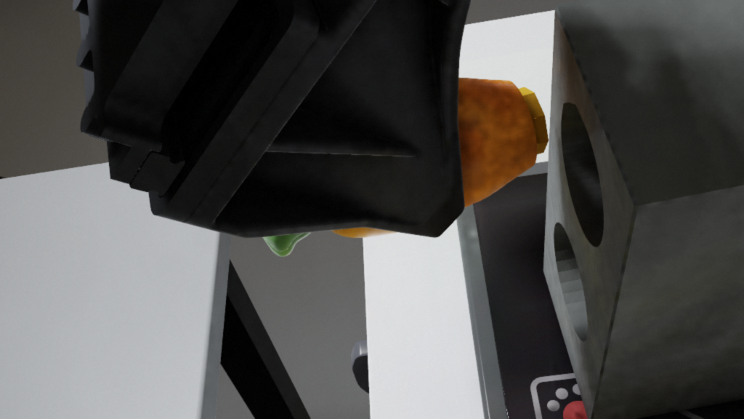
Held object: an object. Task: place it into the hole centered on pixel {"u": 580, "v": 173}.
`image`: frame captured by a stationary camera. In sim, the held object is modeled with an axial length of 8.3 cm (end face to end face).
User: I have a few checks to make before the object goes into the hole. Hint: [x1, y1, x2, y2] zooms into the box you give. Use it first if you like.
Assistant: [320, 0, 700, 380]
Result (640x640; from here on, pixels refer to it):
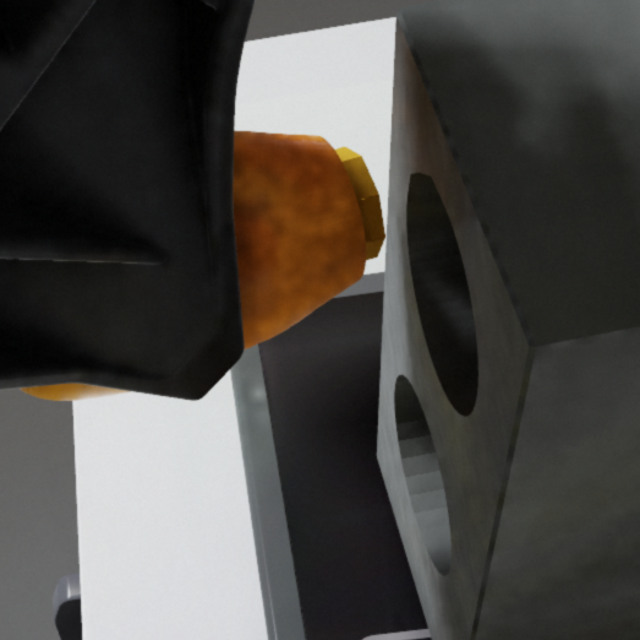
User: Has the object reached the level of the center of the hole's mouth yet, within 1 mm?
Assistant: no
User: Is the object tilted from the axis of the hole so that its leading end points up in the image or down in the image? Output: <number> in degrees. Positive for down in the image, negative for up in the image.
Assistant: -4
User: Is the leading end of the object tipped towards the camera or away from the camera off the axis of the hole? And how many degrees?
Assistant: 8 degrees away
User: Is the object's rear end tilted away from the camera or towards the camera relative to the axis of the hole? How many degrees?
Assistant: 8 degrees towards
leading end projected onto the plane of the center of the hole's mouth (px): (404, 193)
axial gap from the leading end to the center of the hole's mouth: 7.0 mm
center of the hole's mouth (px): (439, 292)
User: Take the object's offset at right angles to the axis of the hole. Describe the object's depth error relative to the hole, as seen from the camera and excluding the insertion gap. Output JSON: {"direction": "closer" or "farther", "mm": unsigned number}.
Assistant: {"direction": "farther", "mm": 11.8}
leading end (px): (362, 201)
